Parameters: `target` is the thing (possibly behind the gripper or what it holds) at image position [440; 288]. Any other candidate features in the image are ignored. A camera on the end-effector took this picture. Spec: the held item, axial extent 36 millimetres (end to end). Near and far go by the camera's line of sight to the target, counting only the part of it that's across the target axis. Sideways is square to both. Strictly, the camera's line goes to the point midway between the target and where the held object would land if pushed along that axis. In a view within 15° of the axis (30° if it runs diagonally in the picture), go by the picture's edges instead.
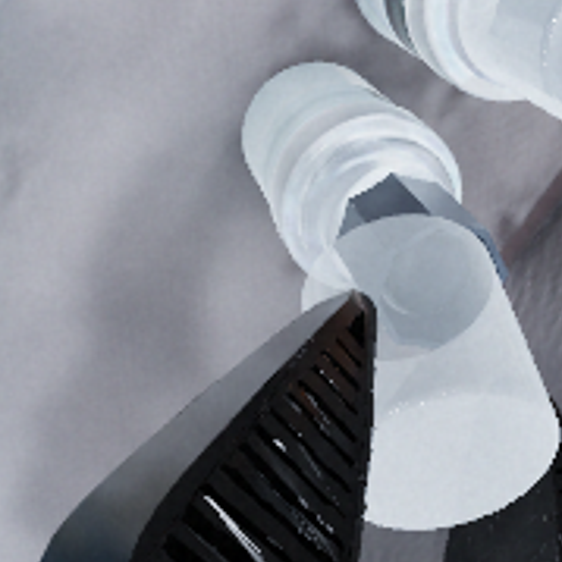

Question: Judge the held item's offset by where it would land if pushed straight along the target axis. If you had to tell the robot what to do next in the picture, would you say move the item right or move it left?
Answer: I'd say move it right.
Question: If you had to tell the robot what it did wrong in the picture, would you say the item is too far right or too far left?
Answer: I'd say it's too far left.
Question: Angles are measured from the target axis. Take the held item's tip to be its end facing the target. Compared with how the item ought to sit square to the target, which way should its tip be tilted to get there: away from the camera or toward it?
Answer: Away from the camera
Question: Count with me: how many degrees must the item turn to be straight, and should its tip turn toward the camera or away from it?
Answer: 6.8 degrees, away from the camera.
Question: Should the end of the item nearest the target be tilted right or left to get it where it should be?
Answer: left
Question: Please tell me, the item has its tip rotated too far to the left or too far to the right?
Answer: Too far to the right.
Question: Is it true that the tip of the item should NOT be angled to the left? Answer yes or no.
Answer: no
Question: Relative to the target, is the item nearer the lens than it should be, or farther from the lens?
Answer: Nearer
